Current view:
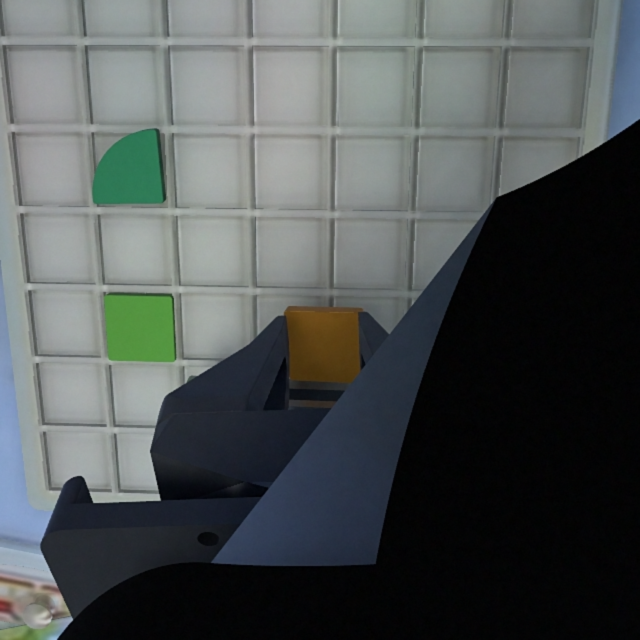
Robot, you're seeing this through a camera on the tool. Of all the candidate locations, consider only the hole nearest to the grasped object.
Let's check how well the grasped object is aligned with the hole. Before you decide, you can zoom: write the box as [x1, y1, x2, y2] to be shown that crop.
[250, 280, 410, 440]
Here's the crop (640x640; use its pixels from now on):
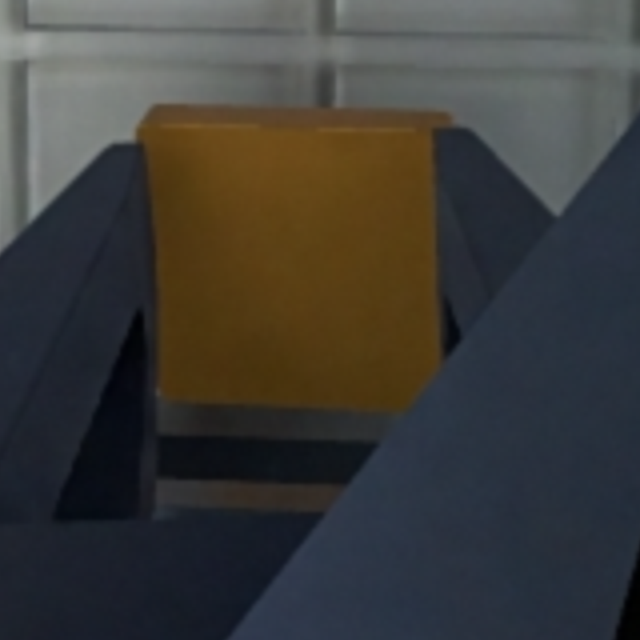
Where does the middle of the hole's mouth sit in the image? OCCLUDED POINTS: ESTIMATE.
(306, 461)
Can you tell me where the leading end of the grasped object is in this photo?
(312, 395)
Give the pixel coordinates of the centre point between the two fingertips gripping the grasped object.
(292, 201)
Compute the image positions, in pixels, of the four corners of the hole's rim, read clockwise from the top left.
(144, 433), (474, 445), (474, 490), (135, 478)
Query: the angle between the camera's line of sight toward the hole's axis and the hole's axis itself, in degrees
56
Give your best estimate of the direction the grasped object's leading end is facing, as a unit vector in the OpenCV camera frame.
[0.07, 0.91, 0.41]
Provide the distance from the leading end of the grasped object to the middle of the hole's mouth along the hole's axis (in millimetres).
2
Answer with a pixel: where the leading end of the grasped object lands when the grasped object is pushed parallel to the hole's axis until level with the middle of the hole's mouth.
(312, 416)
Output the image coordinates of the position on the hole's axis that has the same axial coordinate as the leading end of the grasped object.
(306, 440)
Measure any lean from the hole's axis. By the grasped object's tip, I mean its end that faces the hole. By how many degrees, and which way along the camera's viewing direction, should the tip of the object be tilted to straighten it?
3° away from the camera
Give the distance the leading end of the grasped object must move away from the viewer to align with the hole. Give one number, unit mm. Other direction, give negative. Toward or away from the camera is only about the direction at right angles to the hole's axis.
-7
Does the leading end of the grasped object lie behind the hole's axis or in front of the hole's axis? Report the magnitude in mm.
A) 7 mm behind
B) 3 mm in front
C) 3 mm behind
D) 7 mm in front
A
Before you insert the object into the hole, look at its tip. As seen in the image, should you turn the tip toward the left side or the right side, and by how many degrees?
The left side, 4 degrees
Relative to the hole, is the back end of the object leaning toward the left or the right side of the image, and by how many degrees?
Toward the left side, 4 degrees
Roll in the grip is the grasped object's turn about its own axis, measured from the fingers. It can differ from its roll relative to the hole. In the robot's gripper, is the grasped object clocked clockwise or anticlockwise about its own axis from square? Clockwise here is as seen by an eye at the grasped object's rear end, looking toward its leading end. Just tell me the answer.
clockwise
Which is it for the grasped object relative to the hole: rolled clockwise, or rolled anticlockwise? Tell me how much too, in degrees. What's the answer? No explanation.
8° clockwise
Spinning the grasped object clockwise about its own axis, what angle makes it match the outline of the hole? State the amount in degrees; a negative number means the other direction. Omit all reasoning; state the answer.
-8
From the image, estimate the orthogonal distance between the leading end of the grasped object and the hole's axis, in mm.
7
